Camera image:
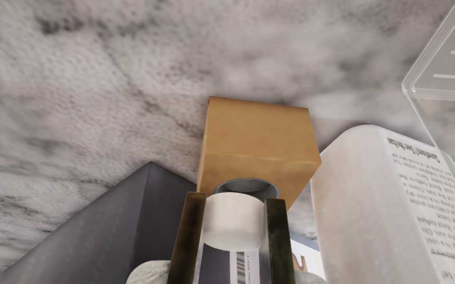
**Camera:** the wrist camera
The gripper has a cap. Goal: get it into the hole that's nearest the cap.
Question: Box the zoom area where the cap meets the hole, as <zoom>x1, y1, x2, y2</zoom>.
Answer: <zoom>120, 100, 290, 270</zoom>
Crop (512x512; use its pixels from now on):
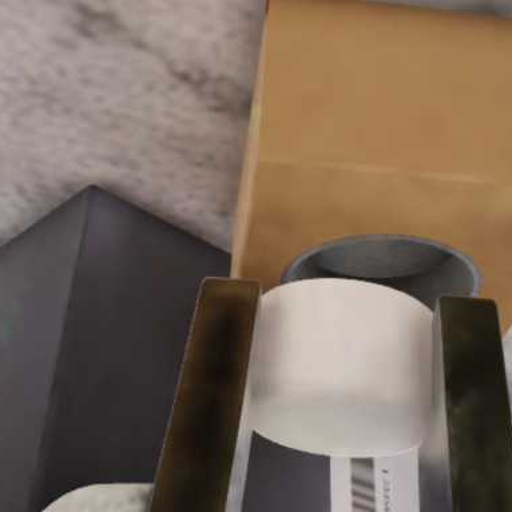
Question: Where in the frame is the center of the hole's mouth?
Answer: (381, 286)
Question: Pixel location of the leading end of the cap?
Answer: (345, 323)
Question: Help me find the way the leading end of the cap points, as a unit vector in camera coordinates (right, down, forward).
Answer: [0.09, -0.77, 0.64]
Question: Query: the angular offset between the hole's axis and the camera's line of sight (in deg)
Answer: 60.5 deg
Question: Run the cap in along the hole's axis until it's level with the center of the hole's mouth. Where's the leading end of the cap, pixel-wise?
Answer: (344, 279)
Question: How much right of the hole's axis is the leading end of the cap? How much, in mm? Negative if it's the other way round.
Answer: -5
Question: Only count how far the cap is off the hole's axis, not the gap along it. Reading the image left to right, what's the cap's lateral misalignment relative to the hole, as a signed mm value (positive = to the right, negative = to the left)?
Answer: -5 mm
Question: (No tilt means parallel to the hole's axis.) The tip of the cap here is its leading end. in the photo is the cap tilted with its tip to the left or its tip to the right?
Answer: right
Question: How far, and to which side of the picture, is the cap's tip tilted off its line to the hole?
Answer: 4.9° to the right
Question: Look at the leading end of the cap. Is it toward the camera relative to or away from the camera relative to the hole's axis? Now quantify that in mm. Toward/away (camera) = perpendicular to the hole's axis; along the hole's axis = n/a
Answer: Toward, 2 mm
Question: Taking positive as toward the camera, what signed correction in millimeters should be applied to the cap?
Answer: -2 mm
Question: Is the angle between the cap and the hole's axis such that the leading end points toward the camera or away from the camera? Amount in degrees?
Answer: 0.0 deg
